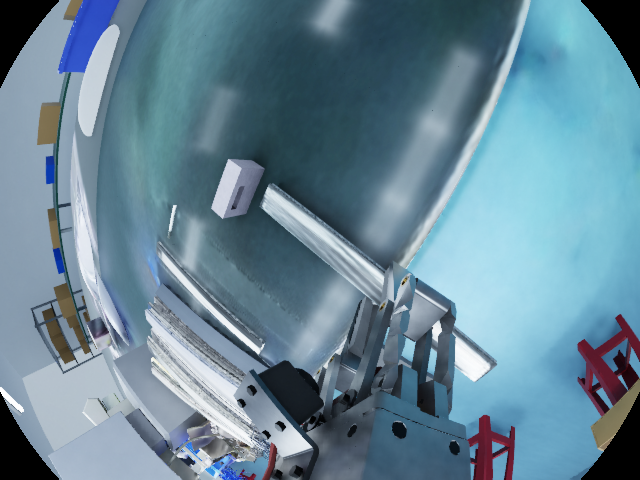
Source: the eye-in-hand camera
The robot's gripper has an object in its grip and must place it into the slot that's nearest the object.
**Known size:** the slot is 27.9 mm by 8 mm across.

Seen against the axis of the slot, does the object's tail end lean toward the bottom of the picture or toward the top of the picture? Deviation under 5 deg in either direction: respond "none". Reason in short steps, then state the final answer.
Leading end at (266, 194)
50 mm back along its center line: (302, 223)
If it were straight, that would be at (304, 223)
The difference has a component of 1.9 px toward the bottom of the picture
At about 1.1 px/mm, that's 1.9 / 1.1 = 1.7 mm
Its tail end leans asin(1.7 / 50) = 2° that way, so its leading end points toward the top of the picture
So: none
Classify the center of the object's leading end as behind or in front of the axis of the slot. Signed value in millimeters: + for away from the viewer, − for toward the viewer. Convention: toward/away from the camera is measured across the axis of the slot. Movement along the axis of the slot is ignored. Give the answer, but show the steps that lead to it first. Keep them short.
Leading end at (266, 194), slot at (237, 198)
Gap along the axis ≈ 24.5 mm
Pushed straight in, it lands at (250, 183)
Its miss has a component of 0.7 px away from the viewer
Scale that way ≈ 0.54 px/mm
Offset = 0.7 / 0.54 = 1.3 mm
So: +1.3
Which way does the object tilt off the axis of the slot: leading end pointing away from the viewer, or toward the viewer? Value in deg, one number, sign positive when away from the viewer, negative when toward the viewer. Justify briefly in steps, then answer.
If it were straight, the object would be seen about 60° from end-on
It's seen about 56° from end-on
Its tail end leans 60 - 56 = 4° toward the viewer, so its leading end points away from the viewer
So: +4
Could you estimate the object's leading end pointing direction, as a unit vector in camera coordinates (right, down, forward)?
[-0.74, -0.60, 0.30]
